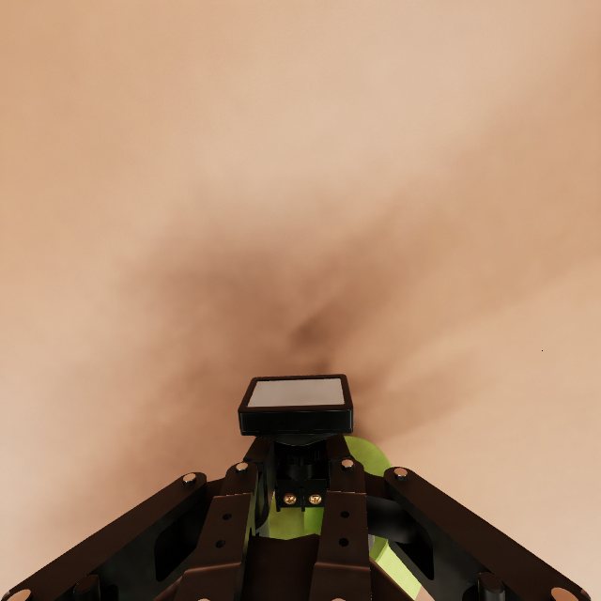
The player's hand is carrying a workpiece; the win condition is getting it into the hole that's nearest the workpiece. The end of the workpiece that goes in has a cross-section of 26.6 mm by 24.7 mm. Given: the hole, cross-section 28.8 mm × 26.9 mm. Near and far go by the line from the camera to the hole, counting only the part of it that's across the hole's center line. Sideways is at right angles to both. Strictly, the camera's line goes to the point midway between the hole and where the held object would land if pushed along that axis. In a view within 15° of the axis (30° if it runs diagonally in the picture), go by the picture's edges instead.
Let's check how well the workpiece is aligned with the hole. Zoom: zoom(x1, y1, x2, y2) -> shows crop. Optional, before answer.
zoom(150, 330, 410, 590)
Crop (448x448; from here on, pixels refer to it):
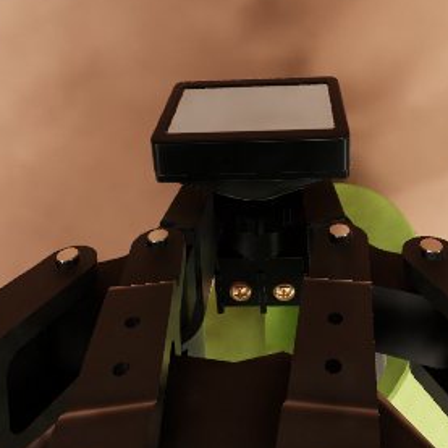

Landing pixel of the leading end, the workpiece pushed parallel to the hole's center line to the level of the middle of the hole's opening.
[280, 298]

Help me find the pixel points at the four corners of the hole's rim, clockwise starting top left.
[264, 266], [340, 235], [355, 322], [265, 355]

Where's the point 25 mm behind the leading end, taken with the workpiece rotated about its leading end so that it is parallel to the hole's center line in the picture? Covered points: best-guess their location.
[222, 227]

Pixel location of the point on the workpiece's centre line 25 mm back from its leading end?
[260, 209]

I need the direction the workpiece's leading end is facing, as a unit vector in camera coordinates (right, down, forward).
[0.06, 0.98, 0.21]

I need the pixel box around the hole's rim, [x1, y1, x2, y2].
[264, 235, 355, 355]

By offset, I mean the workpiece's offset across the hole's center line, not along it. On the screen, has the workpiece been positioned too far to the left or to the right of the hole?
It has been positioned too far to the left.

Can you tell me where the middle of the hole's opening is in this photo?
[305, 291]

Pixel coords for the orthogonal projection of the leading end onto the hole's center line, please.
[290, 272]

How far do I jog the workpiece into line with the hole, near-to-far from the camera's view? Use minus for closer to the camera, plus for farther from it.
-5.6 mm

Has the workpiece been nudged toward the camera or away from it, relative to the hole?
Away from it

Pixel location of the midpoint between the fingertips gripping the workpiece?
[261, 191]

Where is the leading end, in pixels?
[265, 279]
